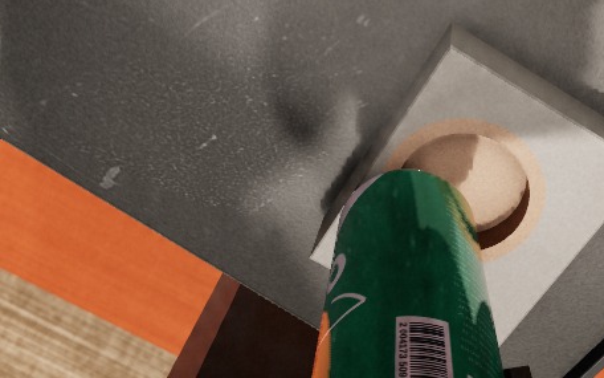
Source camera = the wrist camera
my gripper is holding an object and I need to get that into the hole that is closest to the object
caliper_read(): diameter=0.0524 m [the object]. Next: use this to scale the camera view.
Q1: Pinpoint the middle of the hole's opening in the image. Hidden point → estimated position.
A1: (462,195)

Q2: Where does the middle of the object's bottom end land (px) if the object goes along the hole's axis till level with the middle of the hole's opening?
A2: (410,194)

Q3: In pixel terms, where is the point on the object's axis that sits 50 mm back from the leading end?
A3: (407,298)

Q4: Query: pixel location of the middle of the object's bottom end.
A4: (407,221)

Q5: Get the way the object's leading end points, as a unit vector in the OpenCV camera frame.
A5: [-0.03, -0.35, 0.93]

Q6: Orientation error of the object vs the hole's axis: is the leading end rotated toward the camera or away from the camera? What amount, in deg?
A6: Away, 1°

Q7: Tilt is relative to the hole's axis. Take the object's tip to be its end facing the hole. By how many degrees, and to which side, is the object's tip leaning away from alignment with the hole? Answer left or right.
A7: 4 degrees, left

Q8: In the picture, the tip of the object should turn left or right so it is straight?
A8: right

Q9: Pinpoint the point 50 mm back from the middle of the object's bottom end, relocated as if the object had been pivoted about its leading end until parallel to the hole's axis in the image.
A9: (396,300)

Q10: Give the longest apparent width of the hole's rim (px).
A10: 135 px

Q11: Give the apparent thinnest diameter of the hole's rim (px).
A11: 118 px

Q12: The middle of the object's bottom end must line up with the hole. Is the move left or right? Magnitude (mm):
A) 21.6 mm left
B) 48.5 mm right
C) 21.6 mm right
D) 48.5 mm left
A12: C

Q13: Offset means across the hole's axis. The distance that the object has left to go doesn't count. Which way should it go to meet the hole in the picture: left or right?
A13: Right

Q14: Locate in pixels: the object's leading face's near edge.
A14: (409,167)

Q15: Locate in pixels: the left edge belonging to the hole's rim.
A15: (395,190)
